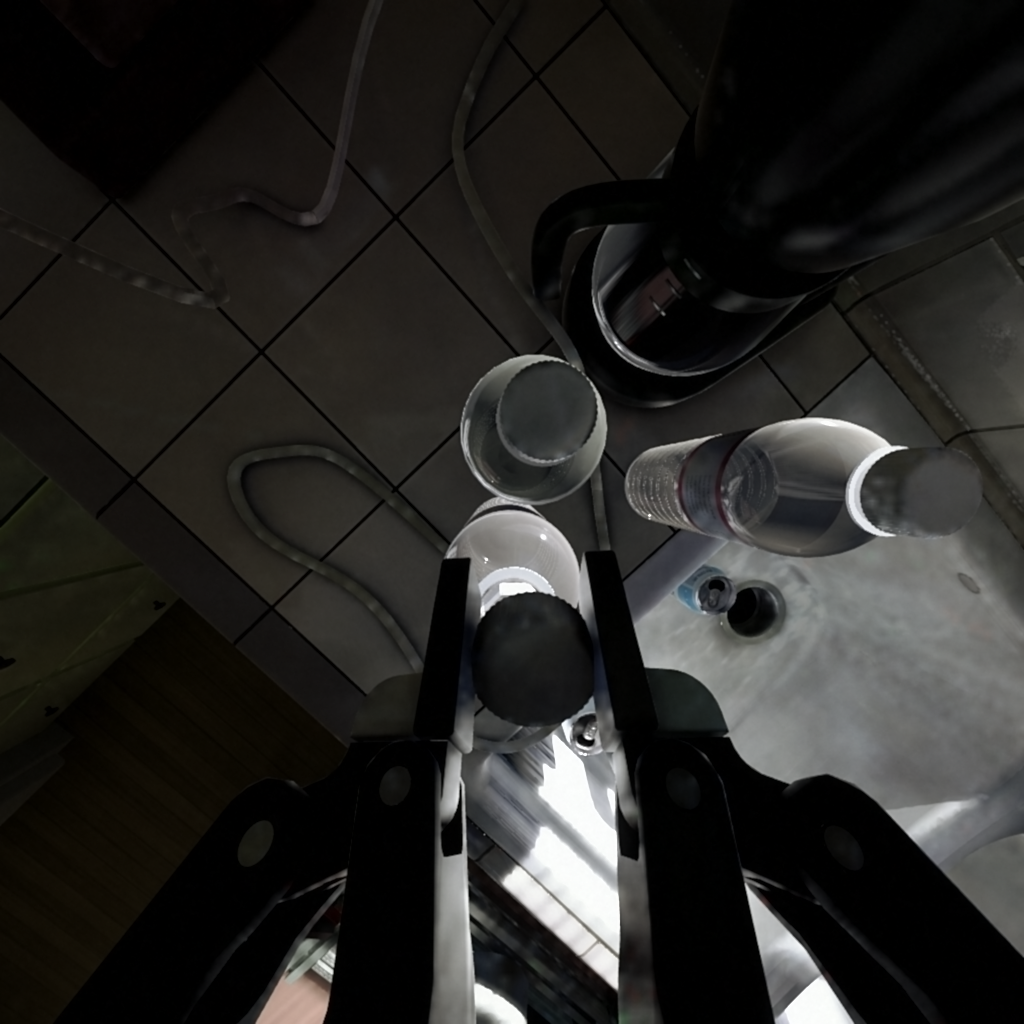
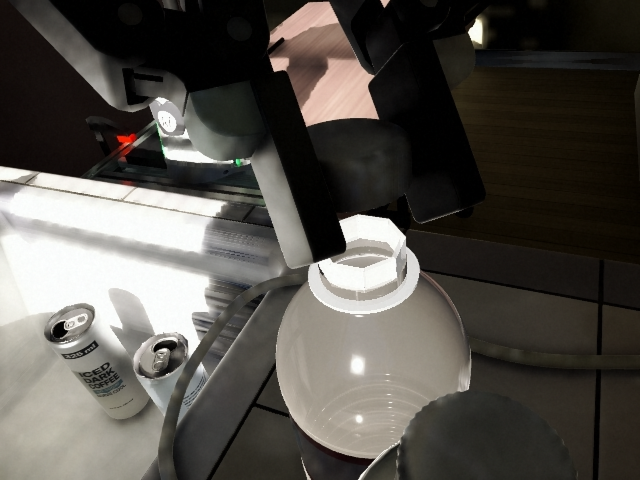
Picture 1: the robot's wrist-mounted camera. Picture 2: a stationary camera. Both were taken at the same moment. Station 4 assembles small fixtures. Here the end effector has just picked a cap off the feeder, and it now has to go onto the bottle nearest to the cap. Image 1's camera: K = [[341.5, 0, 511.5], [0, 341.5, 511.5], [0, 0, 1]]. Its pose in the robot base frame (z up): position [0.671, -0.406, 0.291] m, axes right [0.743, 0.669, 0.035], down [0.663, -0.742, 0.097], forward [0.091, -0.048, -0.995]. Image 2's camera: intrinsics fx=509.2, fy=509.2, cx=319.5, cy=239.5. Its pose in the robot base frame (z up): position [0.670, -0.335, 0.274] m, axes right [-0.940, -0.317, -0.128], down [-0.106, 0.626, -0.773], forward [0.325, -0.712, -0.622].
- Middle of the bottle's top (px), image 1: [514, 625]
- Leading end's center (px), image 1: [532, 645]
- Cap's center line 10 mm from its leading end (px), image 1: [533, 671]
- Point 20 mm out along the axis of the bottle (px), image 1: [517, 657]
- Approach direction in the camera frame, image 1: [-0.04, -0.10, 0.99]
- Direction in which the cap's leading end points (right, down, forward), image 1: [0.03, -0.20, 0.98]
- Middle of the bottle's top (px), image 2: [360, 241]
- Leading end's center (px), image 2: [348, 183]
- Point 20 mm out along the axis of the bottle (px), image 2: [353, 179]
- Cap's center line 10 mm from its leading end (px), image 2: [345, 143]
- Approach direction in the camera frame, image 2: [0.13, 0.77, 0.62]
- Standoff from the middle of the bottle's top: 23 mm
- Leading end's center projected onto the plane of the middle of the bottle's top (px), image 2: [356, 255]
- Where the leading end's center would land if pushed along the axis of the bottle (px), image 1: [525, 610]
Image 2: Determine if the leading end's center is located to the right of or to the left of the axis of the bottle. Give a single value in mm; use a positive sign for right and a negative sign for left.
-1
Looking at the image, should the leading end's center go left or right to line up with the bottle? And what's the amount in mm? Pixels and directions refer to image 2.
1 mm right
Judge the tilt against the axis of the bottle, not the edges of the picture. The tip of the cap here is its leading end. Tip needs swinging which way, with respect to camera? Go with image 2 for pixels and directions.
Away from the camera.
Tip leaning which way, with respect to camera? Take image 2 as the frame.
Toward the camera.
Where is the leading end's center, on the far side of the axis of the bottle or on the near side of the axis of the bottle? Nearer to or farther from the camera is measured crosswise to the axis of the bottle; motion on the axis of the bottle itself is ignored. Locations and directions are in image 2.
Near side
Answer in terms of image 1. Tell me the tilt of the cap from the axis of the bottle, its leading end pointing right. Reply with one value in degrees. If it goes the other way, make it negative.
5
